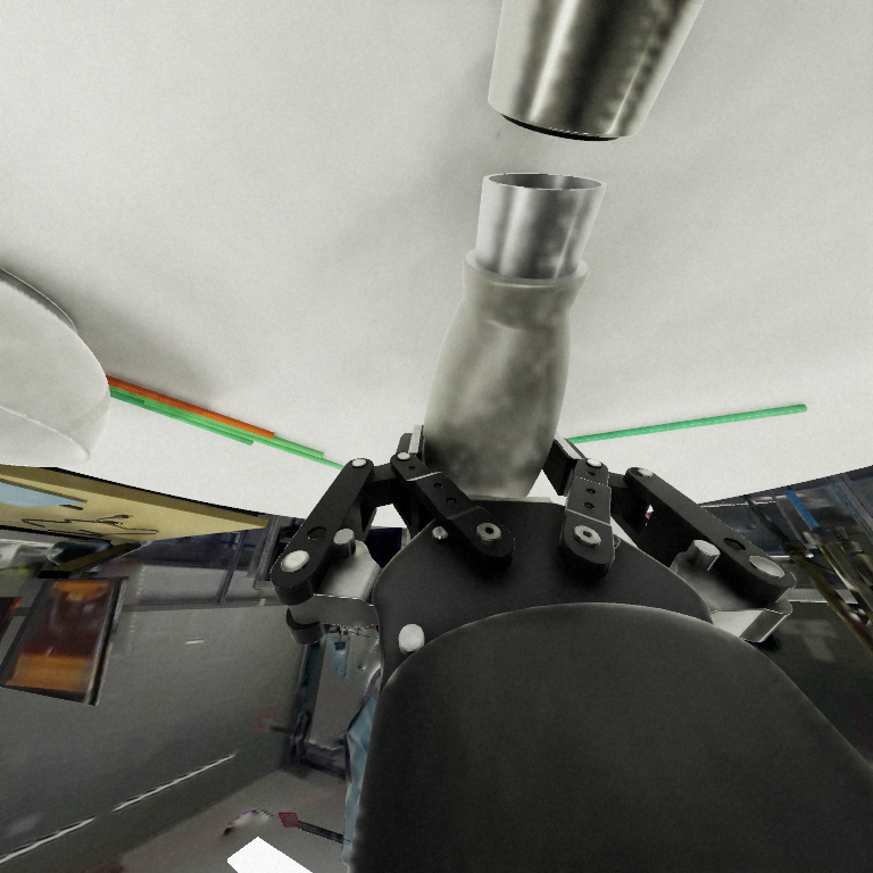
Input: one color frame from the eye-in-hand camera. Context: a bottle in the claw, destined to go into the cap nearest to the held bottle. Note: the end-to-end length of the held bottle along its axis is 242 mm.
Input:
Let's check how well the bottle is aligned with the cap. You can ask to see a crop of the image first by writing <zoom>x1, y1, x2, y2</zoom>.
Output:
<zoom>290, 0, 820, 530</zoom>
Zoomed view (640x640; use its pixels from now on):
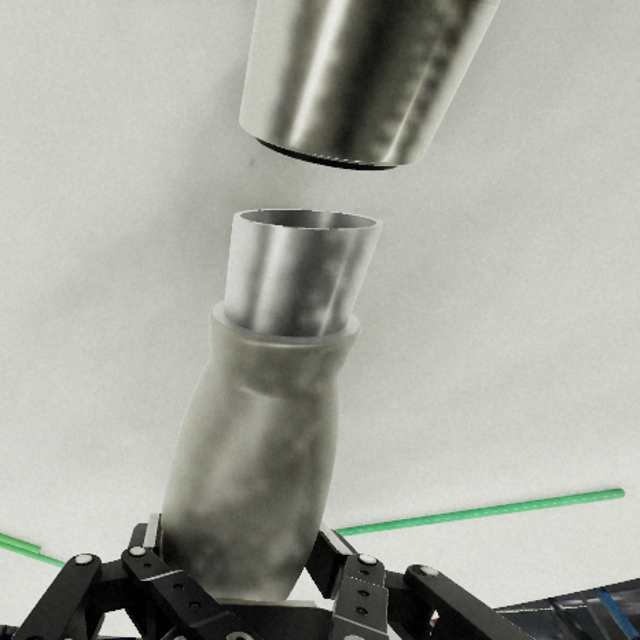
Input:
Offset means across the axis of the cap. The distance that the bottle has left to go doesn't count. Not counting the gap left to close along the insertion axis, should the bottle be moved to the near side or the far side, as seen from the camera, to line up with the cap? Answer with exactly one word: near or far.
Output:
far
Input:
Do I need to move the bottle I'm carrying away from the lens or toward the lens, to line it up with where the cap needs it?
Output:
I need to move it away from the lens.
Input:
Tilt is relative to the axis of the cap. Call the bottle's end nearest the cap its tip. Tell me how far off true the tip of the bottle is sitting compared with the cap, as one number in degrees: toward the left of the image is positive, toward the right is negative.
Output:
7°
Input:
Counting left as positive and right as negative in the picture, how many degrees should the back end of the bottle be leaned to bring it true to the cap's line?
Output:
7°
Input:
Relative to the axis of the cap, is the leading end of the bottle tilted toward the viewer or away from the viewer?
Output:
Away
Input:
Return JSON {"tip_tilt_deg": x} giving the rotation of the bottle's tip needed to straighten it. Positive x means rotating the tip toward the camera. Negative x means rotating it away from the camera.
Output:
{"tip_tilt_deg": 9}
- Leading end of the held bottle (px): (306, 217)
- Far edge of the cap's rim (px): (331, 132)
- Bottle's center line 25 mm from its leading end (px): (277, 341)
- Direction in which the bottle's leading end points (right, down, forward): [0.01, -0.65, -0.76]
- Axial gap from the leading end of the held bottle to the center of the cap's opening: 7 mm
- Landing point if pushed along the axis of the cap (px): (321, 171)
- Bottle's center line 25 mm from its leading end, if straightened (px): (269, 333)
